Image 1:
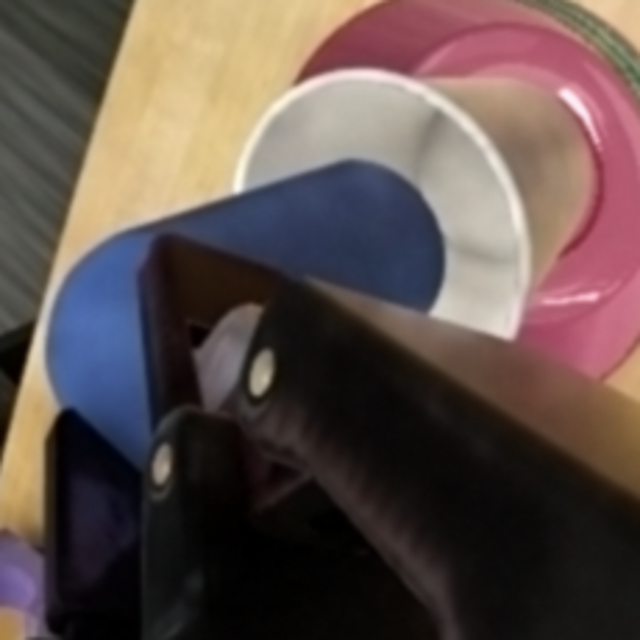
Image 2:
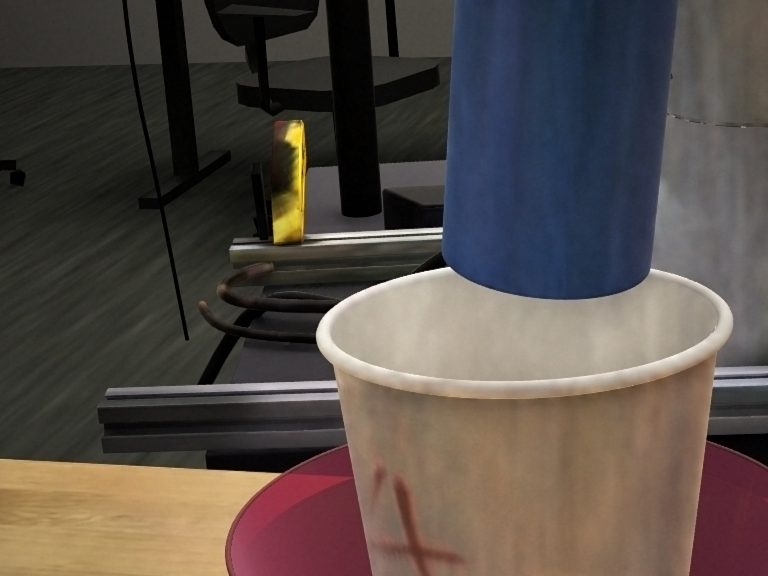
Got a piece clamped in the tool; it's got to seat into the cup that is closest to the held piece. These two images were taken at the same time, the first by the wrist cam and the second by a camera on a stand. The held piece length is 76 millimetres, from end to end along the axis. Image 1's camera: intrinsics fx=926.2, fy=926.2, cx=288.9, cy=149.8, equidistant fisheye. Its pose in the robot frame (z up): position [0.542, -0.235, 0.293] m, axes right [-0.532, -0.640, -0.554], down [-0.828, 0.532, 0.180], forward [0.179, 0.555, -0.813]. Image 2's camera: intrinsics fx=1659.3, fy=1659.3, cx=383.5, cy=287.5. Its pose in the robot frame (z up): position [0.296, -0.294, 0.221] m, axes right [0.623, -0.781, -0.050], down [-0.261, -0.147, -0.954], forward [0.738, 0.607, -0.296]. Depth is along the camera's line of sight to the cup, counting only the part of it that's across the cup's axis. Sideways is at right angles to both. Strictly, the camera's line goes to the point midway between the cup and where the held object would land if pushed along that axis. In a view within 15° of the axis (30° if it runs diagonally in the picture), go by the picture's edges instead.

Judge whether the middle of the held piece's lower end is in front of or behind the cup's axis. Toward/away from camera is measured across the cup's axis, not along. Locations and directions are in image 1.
In front
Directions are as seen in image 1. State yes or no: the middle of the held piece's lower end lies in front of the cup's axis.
Yes
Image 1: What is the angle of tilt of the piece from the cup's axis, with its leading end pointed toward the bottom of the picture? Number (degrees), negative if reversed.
0
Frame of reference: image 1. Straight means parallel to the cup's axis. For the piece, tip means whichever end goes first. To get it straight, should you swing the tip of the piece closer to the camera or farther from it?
closer
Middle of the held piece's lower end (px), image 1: [358, 252]
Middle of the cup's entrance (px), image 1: [366, 250]
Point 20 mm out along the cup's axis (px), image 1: [320, 275]
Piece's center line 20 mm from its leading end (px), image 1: [317, 274]
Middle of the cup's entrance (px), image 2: [522, 314]
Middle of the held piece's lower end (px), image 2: [545, 261]
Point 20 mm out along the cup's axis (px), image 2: [519, 216]
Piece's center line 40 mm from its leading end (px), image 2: [565, 57]
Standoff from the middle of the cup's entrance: 11.8 mm
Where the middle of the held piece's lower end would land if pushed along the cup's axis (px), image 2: [547, 319]
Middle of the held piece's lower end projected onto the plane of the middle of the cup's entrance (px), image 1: [384, 237]
